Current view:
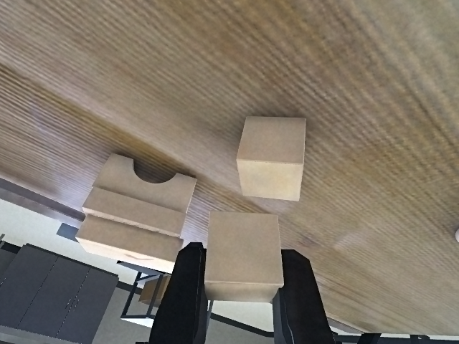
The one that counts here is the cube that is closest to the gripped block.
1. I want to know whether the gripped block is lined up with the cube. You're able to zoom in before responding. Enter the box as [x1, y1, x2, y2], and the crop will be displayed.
[160, 130, 370, 340]
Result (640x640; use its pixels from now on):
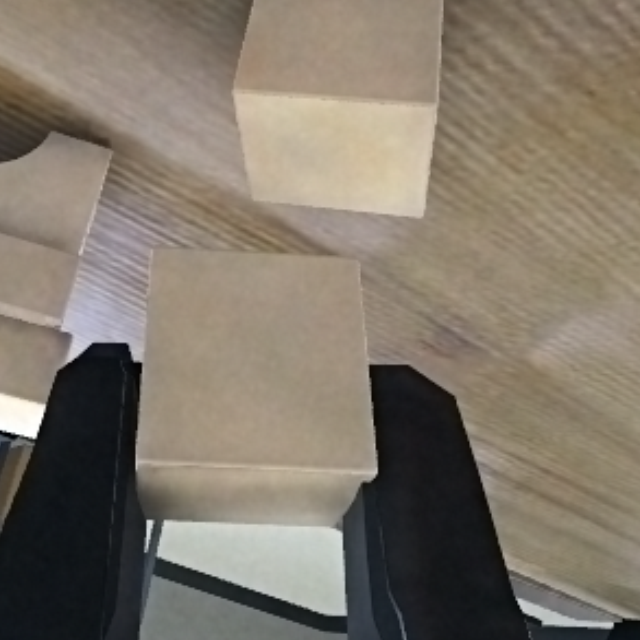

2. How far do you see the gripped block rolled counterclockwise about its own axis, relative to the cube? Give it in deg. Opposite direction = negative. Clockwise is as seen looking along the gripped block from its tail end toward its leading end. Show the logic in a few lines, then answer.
Across its leading end, its midline runs from (151, 288) to (339, 297)
Matched to the cube, that would run from (152, 296) to (341, 289)
So it's rolled about 11° clockwise
=> -11

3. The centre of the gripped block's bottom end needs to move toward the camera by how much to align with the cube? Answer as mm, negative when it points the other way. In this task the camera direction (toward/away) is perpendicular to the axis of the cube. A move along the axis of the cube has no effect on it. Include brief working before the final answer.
Leading end at (245, 293), cube at (333, 159)
Gap along the axis ≈ 20.6 mm
Pushed straight on, it lands at (266, 181)
Its miss has a component of 32.6 px away from the camera
Scale that way ≈ 3.48 px/mm
Offset = 32.6 / 3.48 = 9.4 mm
=> 9.4

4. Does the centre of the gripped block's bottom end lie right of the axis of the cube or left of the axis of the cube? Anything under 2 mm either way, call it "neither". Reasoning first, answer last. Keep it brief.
Leading end at (245, 293), cube at (333, 159)
Gap along the axis ≈ 20.6 mm
Pushed straight on, it lands at (266, 181)
Its miss has a component of 62.3 px left
Scale that way ≈ 6.19 px/mm
Offset = 62.3 / 6.19 = 10.1 mm
=> left

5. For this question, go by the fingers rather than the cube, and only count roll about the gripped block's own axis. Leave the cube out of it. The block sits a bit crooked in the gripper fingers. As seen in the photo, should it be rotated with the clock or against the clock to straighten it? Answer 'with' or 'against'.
against

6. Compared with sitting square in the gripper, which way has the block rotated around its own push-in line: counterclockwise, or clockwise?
It has rotated clockwise, by 5 degrees.

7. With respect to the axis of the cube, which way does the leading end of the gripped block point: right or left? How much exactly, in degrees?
left, 10°

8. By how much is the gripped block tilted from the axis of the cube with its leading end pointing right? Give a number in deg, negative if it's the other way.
-10

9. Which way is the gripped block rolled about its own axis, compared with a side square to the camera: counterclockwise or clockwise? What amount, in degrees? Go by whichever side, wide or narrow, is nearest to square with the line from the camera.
clockwise, 5°

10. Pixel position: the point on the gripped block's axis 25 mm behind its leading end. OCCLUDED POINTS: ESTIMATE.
(245, 463)

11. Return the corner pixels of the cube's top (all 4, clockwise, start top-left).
(229, 91), (439, 105), (424, 219), (248, 202)

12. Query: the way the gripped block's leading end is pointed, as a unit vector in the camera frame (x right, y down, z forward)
[0.03, -0.80, 0.60]

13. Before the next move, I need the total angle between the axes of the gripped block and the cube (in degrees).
10°
